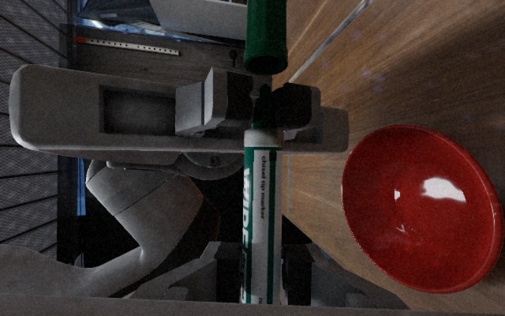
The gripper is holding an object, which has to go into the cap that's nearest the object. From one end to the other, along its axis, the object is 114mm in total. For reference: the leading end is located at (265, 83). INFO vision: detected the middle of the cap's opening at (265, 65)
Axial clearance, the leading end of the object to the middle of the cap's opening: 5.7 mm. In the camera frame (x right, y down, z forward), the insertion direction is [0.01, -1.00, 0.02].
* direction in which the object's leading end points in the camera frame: [0.02, -1.00, -0.02]
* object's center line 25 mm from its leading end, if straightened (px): (264, 142)
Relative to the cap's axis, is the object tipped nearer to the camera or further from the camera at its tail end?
further
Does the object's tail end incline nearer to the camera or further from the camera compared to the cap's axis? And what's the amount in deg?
1.9° further
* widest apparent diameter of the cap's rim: 37 px
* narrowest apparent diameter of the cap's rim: 19 px
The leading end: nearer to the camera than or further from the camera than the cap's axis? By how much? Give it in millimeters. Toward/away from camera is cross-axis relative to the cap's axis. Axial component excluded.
3.3 mm further
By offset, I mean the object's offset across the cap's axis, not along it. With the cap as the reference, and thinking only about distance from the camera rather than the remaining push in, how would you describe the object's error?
Further from the camera than the target
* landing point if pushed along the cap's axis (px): (265, 69)
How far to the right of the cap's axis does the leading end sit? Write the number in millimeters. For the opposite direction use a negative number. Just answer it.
-0.1
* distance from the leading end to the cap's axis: 3.3 mm
